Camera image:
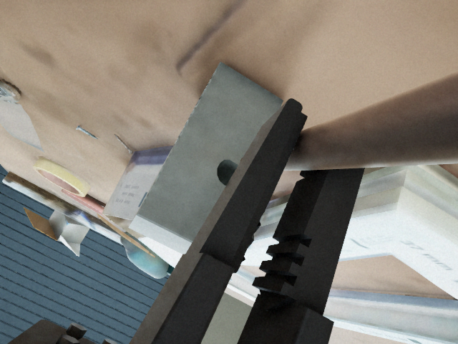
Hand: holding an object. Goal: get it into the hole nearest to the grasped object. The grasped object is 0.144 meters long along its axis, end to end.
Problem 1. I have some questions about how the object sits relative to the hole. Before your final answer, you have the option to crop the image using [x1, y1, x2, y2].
[190, 130, 290, 230]
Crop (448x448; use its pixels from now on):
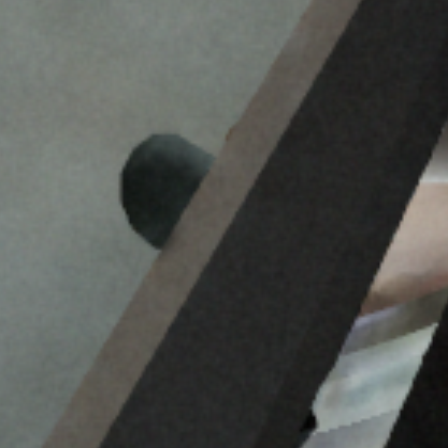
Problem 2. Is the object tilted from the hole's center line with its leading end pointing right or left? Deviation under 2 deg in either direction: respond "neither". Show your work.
Leading end at [249, 148]
10 mm back along its center line: [270, 143]
If it were straight, that would be at [289, 118]
The difference has a component of 17.7 px left
At about 9.98 px/mm, that's 17.7 / 9.98 = 1.8 mm
Its back end leans asin(1.8 / 10) = 10° that way, so its leading end points right
Final answer: Right
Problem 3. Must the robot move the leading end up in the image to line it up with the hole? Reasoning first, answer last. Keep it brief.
Leading end at [249, 148], hole at [176, 192]
Gap along the axis ≈ 12.4 mm
Pushed straight in, it lands at [205, 180]
Its miss has a component of 14.4 px up in the image
Scale that way ≈ 9.04 px/mm
Offset = 14.4 / 9.04 = 1.6 mm
Final answer: No
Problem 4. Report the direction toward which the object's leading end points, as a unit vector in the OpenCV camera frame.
[-0.15, 0.02, 0.99]
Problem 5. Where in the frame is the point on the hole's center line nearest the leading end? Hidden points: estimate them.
[218, 160]
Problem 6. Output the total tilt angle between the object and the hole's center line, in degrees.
18
